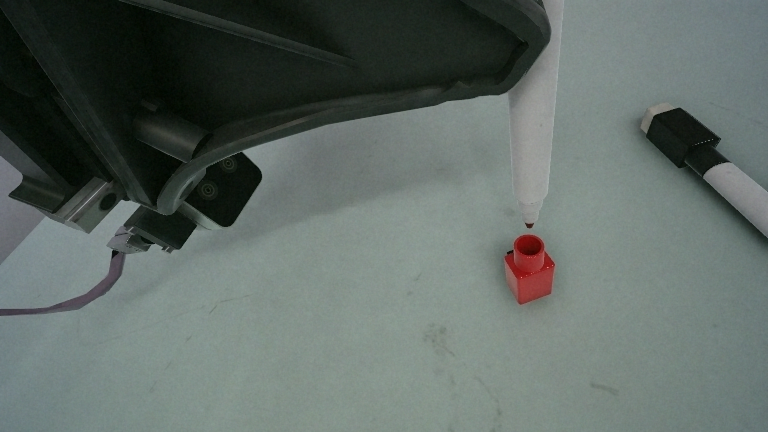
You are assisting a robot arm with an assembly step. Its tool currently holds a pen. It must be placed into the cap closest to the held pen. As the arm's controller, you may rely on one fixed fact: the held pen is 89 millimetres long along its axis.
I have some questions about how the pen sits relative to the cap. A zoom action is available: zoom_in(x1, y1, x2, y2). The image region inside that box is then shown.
zoom_in(470, 170, 590, 290)
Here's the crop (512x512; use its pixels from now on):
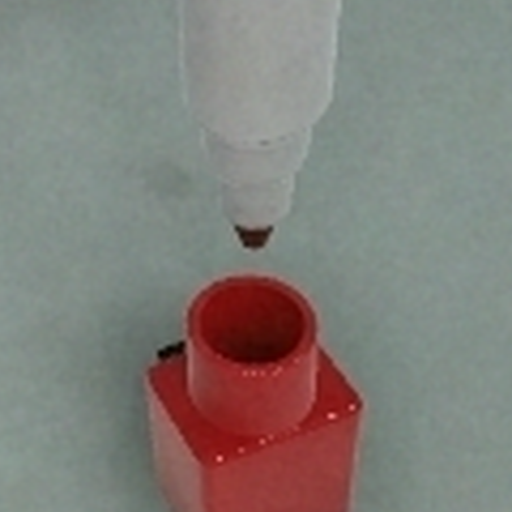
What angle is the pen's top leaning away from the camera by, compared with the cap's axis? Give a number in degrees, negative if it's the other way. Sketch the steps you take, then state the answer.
Leading end at [253, 242]
20 mm back along its center line: [256, 74]
If it were straight, that would be at [254, 71]
The difference has a component of 3.0 px towards the camera
At about 11.12 px/mm, that's 3.0 / 11.12 = 0.3 mm
Its top leans asin(0.3 / 20) = 1° that way, so its leading end points away from the camera
So: -1
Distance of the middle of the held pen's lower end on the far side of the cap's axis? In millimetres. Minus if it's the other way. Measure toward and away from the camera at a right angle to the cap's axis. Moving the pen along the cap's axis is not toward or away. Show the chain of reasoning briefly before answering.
Leading end at [253, 242], cap at [250, 323]
Gap along the axis ≈ 2.5 mm
Pushed straight in, it lands at [253, 259]
Its miss has a component of 63.3 px away from the camera
Scale that way ≈ 10.65 px/mm
Offset = 63.3 / 10.65 = 5.9 mm
So: +5.9
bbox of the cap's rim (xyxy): [198, 283, 304, 364]
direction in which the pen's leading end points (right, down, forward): [0.35, 0.59, 0.73]
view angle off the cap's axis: 32 deg
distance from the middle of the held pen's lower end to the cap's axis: 5.9 mm
